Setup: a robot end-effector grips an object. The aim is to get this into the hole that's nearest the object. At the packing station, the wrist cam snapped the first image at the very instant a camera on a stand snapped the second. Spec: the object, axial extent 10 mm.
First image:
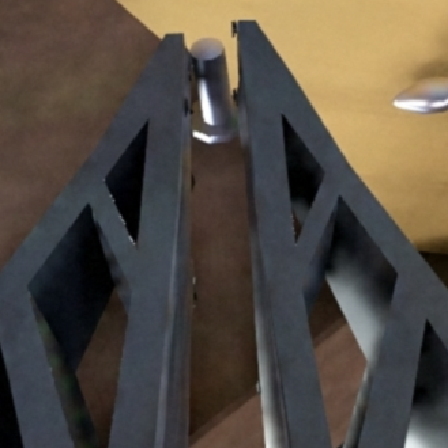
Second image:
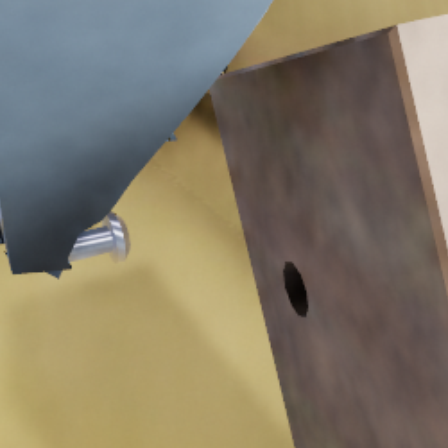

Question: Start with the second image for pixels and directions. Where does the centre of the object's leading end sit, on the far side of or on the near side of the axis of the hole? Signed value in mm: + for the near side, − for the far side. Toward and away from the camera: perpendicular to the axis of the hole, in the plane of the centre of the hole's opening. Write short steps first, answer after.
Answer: The second image: leading end at (126, 234), hole at (295, 289)
The first image: leading end at (220, 127), hole at (166, 184)
Let g be the gap along the axis, d the offset away from the second image's camera, and s the offset downward in the second image
s ≈ -10.4 mm
In the second image it looks 14.8 mm out along the axis: 0.94 g + 0.33 d + 0.01 s = 14.8
In the first image it looks 5.8 mm across the axis (right is positive): 0.88 d - 0.48 s = 5.8
Solving: g = 15.5 mm, d = 0.9 mm
=> -0.9

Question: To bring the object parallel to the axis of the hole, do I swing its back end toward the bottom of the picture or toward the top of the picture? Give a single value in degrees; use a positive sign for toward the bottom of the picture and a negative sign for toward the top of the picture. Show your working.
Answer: Leading end at (126, 234)
10 mm back along its center line: (27, 258)
If it were straight, that would be at (28, 260)
The difference has a component of 1.8 px toward the top of the picture
At about 10.11 px/mm, that's 1.8 / 10.11 = 0.2 mm
Its back end leans asin(0.2 / 10) = 1° that way, so its leading end points toward the bottom of the picture
=> 1

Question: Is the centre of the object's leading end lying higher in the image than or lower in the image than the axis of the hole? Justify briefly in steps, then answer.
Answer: Leading end at (126, 234), hole at (295, 289)
Gap along the axis ≈ 15.6 mm
Pushed straight in, it lands at (266, 196)
Its miss has a component of 97.1 px toward the top of the picture
Scale that way ≈ 9.3 px/mm
Offset = 97.1 / 9.3 = 10.4 mm
=> higher
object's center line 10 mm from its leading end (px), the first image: (206, 43)
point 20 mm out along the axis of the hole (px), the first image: (129, 46)
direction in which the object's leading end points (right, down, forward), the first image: [0.11, 0.72, 0.68]
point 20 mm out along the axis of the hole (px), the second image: (113, 345)
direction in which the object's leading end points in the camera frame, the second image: [0.86, -0.21, 0.46]
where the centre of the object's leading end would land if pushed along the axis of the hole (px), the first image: (239, 232)
